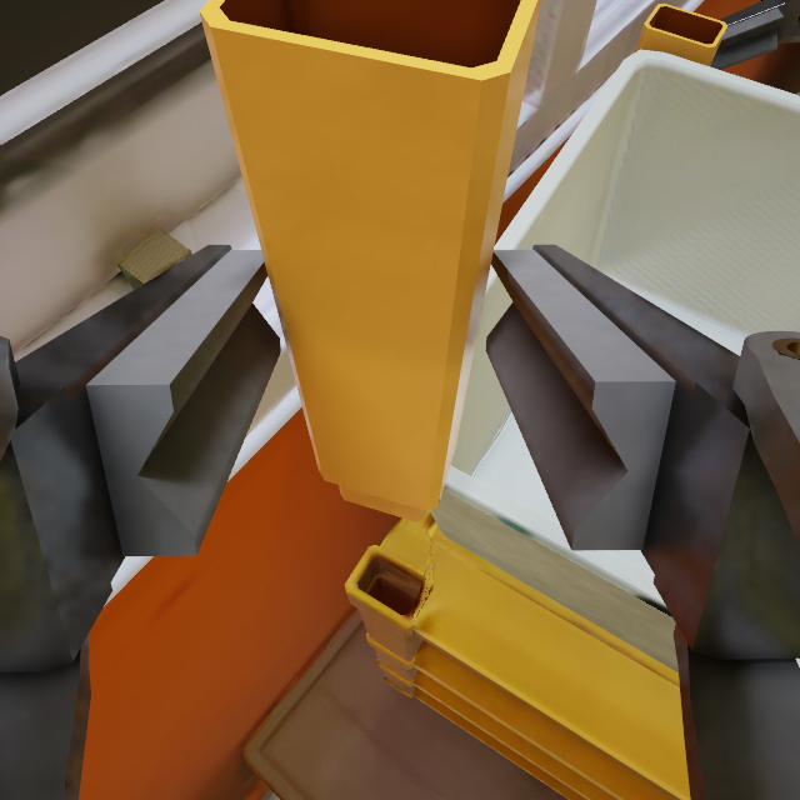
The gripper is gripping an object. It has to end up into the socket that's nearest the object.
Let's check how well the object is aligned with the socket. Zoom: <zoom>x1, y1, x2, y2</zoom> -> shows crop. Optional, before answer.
<zoom>200, 240, 670, 710</zoom>
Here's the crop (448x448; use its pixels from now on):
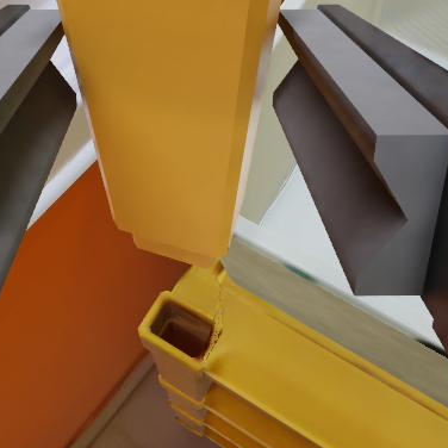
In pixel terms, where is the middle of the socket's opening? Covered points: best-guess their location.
[180, 329]
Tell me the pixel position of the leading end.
[179, 235]
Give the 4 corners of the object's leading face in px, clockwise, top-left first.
[149, 201], [226, 224], [212, 270], [132, 246]
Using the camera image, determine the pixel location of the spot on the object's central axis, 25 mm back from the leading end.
[178, 201]
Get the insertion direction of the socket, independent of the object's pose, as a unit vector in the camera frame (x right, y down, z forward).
[0.01, 0.47, 0.88]
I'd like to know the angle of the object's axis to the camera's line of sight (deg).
22
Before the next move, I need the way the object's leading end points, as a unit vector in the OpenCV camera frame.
[-0.01, 0.50, 0.87]
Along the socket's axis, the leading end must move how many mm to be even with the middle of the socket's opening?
Can't tell exactly when looking along the axis: probably 112 to 144 mm. A side view would help.
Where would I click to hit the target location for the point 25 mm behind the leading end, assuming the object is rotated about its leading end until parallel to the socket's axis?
[176, 203]
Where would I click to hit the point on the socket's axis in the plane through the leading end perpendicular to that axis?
[169, 246]
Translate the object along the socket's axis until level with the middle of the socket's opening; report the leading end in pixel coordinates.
[187, 321]
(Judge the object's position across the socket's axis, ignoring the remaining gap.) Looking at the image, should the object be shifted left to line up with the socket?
Yes
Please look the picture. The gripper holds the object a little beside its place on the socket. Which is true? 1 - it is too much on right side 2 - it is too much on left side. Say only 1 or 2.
1
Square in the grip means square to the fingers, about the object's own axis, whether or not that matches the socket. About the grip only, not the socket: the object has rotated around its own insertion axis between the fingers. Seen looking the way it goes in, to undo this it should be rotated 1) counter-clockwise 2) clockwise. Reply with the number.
1
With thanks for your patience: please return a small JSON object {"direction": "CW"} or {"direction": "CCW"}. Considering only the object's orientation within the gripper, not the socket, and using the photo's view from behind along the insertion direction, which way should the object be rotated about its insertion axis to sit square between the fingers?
{"direction": "CCW"}
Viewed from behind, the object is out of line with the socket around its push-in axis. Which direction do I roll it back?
Clockwise
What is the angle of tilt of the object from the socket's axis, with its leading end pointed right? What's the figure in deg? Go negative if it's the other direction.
-1
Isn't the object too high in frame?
Yes
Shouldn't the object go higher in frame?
No
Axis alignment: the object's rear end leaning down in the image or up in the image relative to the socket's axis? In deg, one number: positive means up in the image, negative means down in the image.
2
